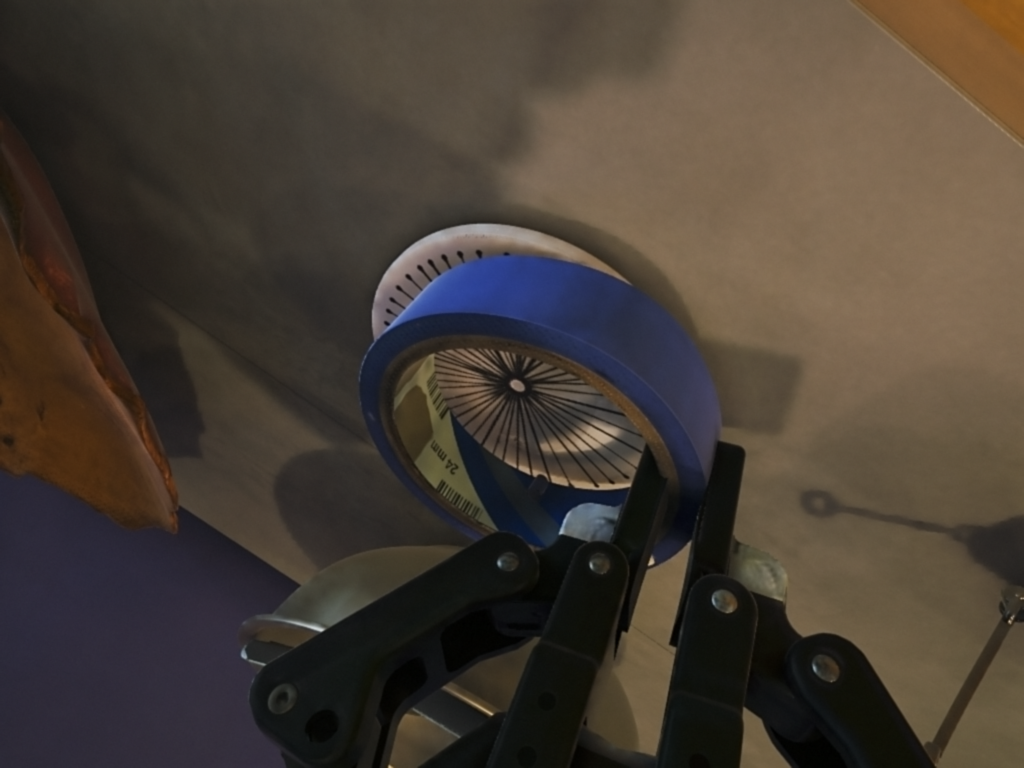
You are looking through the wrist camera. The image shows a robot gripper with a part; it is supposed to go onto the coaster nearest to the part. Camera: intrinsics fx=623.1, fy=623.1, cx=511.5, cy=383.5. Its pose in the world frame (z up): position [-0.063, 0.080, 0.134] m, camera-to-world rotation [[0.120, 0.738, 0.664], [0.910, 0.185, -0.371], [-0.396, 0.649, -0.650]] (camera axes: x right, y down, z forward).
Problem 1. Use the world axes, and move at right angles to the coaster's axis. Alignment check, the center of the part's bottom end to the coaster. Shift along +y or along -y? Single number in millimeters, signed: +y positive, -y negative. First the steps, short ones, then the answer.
Move right ≈ -11.4 mm, along [0.45, 0.89, 0.00]
Move farther from the camera ≈ 13.0 mm, along [0.89, -0.45, 0.00]
y: -11.4 × 0.89 + 13.0 × -0.45 = -16.0 mm
=> -16.0

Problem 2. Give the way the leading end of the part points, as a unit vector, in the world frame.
[0.02, -0.02, -1.00]

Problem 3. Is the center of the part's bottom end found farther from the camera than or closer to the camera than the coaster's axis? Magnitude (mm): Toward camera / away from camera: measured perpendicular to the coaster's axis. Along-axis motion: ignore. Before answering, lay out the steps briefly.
Leading end at (550, 401), coaster at (515, 385)
Gap along the axis ≈ 9.8 mm
Pushed straight on, it lands at (562, 379)
Its miss has a component of 28.7 px closer to the camera
Scale that way ≈ 2.21 px/mm
Offset = 28.7 / 2.21 = 13.0 mm
=> closer, 13.0 mm

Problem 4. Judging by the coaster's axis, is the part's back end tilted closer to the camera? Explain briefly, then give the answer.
Leading end at (550, 401)
20 mm back along its center line: (524, 451)
If it were straight, that would be at (523, 452)
The difference has a component of 1.3 px closer to the camera
At about 2.23 px/mm, that's 1.3 / 2.23 = 0.6 mm
Its back end leans asin(0.6 / 20) = 2° that way, so its leading end points farther from the camera
=> yes

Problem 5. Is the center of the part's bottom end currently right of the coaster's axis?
yes

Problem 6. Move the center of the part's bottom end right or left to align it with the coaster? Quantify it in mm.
left, 11.4 mm

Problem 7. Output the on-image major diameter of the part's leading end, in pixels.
337 px

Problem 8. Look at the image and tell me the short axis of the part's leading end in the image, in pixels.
234 px

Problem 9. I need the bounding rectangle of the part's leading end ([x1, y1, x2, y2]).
[404, 254, 721, 512]

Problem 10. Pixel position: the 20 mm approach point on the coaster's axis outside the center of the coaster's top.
(488, 430)

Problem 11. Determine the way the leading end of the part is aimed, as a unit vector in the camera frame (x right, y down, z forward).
[0.38, -0.63, 0.67]

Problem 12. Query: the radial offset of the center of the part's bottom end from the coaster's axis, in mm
17.3 mm
